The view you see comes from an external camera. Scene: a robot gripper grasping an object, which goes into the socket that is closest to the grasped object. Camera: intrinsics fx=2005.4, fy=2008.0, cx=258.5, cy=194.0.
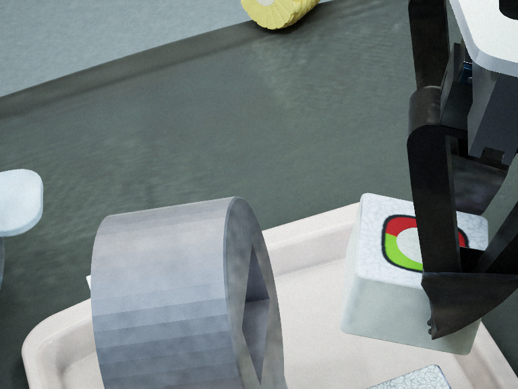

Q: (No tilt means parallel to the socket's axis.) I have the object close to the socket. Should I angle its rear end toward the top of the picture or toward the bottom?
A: Top
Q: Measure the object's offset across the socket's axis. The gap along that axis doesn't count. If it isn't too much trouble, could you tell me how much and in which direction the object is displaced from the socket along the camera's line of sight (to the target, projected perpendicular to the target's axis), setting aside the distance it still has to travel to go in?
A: 16.2 mm toward the camera
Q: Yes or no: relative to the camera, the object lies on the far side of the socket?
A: No
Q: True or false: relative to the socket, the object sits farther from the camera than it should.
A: False
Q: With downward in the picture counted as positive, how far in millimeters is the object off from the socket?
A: -11.2 mm
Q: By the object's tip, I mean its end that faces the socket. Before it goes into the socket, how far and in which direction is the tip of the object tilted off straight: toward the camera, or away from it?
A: 15.5° toward the camera
